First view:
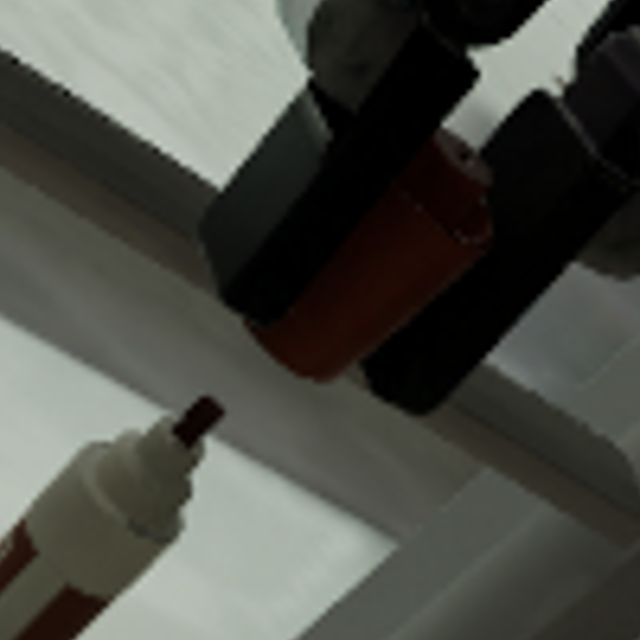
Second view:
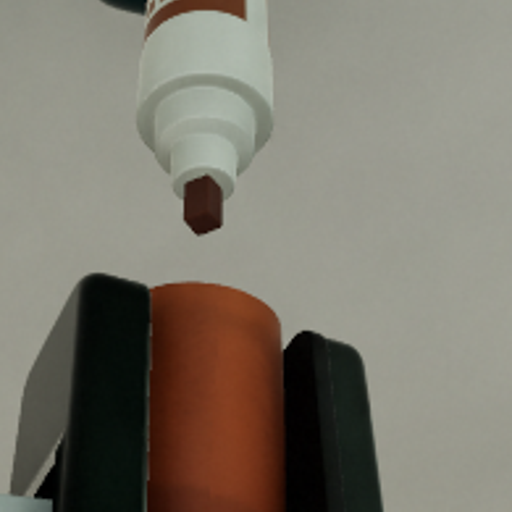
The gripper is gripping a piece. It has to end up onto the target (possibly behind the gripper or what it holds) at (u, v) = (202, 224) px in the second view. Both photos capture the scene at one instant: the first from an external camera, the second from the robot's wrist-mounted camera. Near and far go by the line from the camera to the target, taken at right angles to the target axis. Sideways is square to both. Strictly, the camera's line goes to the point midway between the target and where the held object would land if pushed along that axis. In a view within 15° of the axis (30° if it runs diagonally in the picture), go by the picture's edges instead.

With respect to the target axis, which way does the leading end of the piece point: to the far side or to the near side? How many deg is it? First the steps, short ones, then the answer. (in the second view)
If it were straight, the piece would be seen about 55° from end-on
It's seen about 59° from end-on
Its rear end leans 59 - 55 = 4° to the far side, so its leading end points to the near side
Answer: 4° to the near side
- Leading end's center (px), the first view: (286, 326)
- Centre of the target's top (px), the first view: (213, 405)
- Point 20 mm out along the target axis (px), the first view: (317, 296)
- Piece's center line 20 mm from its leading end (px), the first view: (399, 216)
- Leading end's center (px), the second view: (198, 325)
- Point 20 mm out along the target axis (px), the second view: (199, 369)
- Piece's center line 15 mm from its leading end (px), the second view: (189, 455)
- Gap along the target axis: 14.5 mm
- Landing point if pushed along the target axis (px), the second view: (201, 224)
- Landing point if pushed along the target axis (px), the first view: (212, 404)
